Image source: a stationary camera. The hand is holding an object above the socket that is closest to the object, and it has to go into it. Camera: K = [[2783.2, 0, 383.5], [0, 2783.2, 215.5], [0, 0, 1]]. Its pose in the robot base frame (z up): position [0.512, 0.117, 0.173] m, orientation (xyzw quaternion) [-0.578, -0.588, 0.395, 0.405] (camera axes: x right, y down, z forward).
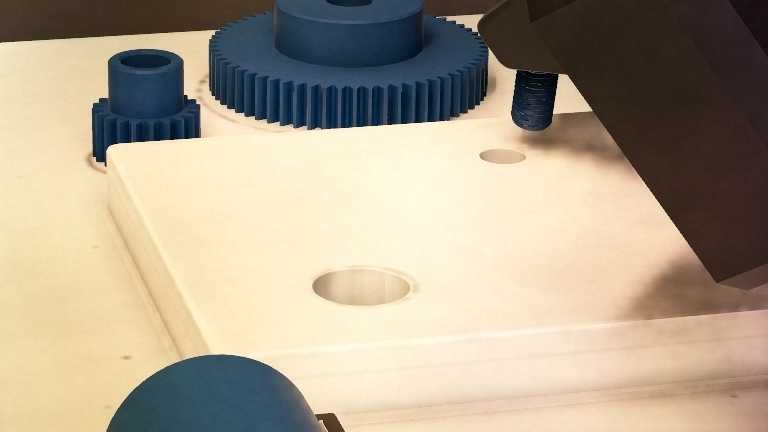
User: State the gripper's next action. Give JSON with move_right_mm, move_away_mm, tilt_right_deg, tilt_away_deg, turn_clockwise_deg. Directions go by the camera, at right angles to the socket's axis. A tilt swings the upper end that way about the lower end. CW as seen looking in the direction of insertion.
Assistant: {"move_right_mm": -5.3, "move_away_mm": -6.3, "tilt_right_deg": -4, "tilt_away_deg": 18, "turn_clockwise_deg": 0}
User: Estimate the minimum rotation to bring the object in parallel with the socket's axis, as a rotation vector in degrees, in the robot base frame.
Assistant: [4, -18, 0]
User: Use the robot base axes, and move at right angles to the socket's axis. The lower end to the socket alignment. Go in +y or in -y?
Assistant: -y
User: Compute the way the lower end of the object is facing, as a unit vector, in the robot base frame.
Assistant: [-0.30, -0.06, -0.95]
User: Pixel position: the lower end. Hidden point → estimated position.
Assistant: (531, 118)
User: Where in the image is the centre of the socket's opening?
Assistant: (502, 155)
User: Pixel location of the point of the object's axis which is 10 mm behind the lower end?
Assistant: (537, 77)
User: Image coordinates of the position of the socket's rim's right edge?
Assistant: (525, 156)
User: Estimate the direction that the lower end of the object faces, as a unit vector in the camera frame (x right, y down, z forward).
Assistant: [-0.08, 0.78, 0.63]
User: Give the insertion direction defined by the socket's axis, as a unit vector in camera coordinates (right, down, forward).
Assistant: [-0.02, 0.93, 0.36]
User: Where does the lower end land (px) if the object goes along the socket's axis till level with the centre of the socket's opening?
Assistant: (530, 146)
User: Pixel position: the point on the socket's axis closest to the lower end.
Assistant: (503, 127)
